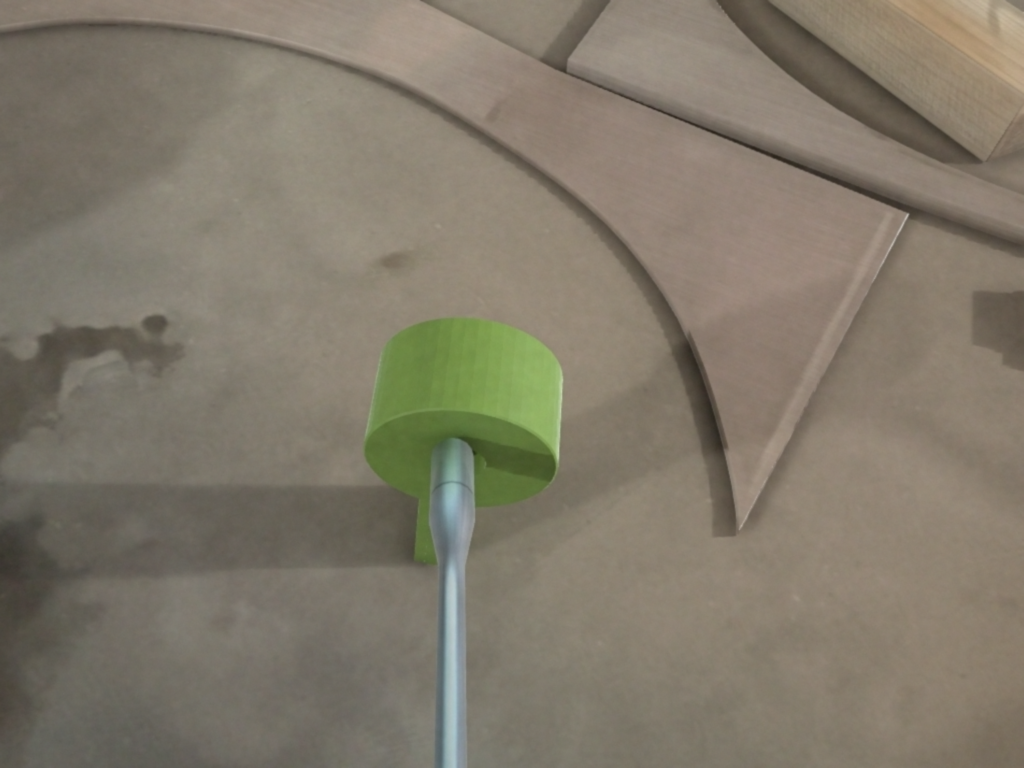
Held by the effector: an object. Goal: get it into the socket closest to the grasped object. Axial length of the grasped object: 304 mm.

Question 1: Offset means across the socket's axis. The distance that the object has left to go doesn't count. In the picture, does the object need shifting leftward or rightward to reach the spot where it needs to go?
It needs shifting rightward.
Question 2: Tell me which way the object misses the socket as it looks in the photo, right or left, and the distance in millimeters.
Left, 3 millimeters
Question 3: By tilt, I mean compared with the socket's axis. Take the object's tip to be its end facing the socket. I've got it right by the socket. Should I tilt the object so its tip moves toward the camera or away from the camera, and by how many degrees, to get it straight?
Tip toward the camera, 20°
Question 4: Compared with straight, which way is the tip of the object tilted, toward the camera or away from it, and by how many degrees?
Away from the camera, 20°
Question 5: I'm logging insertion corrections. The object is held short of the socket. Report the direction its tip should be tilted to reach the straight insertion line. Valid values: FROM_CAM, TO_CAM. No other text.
TO_CAM
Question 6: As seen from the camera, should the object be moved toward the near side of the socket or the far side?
far
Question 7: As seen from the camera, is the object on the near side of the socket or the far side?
near
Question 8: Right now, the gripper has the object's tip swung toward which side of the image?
Left
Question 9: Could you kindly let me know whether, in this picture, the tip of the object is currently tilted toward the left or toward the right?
The tip is tilted toward the left.
